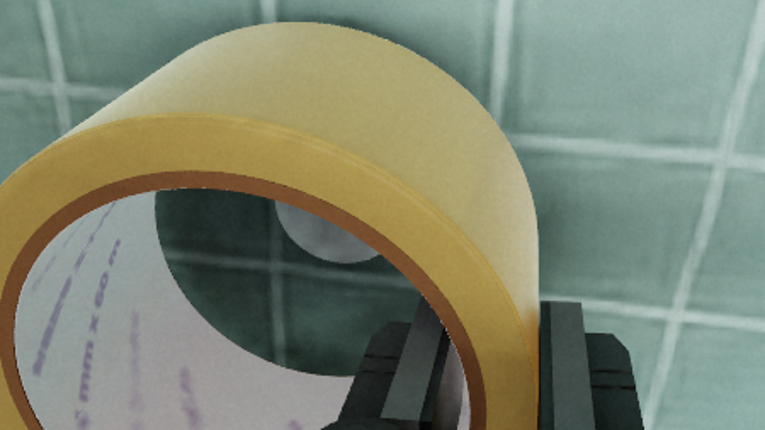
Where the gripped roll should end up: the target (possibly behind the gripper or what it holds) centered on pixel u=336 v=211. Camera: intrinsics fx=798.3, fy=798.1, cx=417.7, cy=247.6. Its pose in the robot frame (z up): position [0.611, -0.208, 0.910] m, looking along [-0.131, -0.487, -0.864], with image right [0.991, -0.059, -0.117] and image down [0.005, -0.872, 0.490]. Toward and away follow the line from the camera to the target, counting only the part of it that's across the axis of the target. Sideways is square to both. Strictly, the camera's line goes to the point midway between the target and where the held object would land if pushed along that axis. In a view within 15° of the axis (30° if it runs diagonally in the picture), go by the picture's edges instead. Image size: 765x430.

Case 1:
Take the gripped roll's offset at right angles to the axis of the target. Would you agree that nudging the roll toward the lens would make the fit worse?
No
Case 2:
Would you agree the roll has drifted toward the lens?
No
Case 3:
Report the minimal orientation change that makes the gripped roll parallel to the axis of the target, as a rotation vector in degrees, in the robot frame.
[1, 1, 0]
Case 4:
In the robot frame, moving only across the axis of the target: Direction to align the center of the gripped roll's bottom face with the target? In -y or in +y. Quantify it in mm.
+y, 5.9 mm
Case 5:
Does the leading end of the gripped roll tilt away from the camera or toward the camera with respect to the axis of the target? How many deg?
away, 0.4 deg
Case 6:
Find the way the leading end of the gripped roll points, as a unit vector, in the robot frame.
[0.01, -0.01, -1.00]
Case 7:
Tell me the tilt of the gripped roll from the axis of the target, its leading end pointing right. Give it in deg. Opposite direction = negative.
+1.0
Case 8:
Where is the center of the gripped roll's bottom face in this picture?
[318, 240]
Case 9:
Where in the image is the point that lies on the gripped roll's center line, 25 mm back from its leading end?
[287, 301]
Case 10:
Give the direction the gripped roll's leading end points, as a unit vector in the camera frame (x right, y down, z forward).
[0.13, -0.48, 0.87]
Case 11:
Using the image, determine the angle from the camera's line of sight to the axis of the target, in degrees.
29.6 deg
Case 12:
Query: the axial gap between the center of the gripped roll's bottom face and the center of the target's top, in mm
2.4 mm
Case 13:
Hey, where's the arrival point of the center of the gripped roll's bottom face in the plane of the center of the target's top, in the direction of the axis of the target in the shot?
[321, 235]
